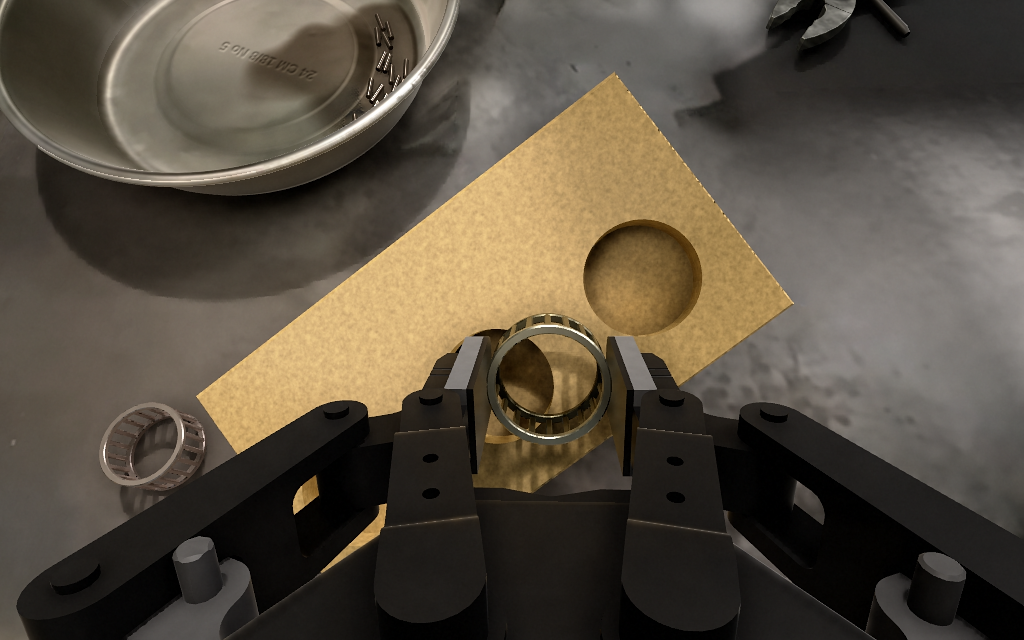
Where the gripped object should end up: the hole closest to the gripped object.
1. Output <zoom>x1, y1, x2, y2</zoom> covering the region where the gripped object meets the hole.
<zoom>340, 170, 760, 590</zoom>
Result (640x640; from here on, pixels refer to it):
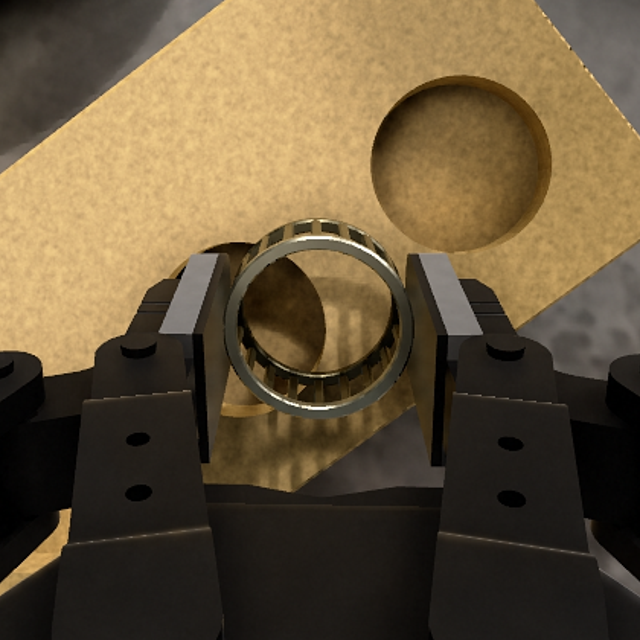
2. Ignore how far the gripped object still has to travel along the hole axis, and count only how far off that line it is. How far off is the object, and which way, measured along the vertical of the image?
6.0 mm toward the top
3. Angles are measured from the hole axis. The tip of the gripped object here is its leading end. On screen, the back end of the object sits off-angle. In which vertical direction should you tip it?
Up
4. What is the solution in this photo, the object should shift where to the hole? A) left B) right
A
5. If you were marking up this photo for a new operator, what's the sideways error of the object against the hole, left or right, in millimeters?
Right, 15.9 mm
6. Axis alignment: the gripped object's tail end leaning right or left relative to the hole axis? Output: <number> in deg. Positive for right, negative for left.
+1
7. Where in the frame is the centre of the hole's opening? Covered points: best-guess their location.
[238, 329]
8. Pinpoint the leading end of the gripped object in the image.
[317, 301]
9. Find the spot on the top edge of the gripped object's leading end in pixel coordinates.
[317, 217]
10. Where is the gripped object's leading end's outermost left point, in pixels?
[231, 301]
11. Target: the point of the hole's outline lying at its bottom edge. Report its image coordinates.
[238, 417]
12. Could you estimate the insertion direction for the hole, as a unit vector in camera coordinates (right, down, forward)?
[0.08, 0.00, 1.00]
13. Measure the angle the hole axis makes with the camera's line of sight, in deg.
9
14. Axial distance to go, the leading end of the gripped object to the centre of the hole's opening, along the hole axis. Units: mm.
Hard to tell when looking along the axis: roughly 0 to 7 mm. A side view would help.
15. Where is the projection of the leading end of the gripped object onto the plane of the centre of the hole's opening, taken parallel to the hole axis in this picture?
[317, 300]
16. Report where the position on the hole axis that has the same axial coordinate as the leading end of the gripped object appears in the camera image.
[236, 331]
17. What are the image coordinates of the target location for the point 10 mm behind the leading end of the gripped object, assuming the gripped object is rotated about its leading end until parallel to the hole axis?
[316, 306]
